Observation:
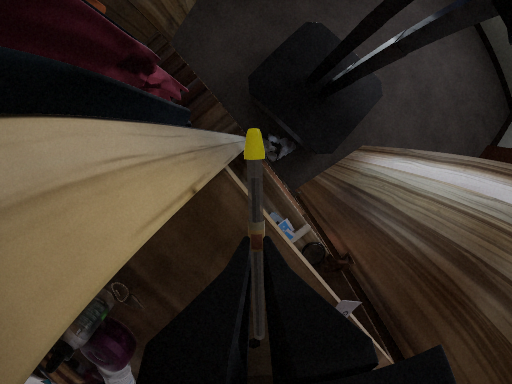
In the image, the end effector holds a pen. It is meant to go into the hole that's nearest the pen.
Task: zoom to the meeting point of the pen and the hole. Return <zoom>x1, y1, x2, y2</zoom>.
<zoom>210, 280, 310, 380</zoom>
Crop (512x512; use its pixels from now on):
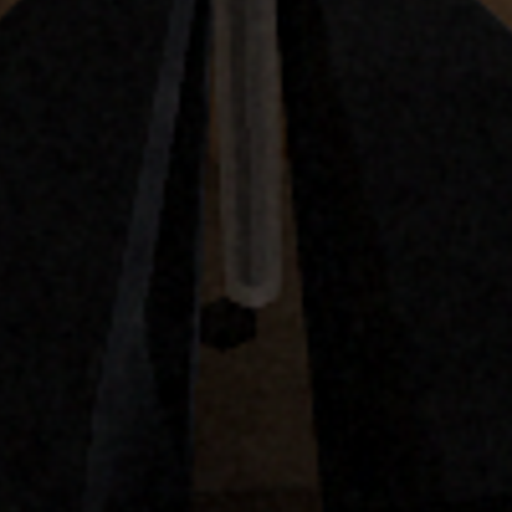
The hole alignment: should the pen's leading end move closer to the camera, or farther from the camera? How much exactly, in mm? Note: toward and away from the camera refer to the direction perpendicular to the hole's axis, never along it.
4.8 mm farther
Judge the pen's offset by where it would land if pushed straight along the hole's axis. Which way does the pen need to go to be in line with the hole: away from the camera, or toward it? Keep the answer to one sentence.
It needs to go away from the camera.
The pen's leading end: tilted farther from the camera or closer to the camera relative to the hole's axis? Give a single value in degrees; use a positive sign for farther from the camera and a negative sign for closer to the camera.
0
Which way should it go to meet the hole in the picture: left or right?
Left
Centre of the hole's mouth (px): [223, 323]
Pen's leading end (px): [253, 290]
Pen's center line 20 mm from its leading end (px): [250, 189]
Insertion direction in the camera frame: [0.04, 0.97, 0.24]
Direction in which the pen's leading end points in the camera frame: [0.03, 0.97, 0.24]
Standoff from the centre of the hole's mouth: 13.4 mm
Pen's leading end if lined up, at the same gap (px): [218, 266]
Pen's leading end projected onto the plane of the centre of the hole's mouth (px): [256, 348]
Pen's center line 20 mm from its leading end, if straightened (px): [247, 189]
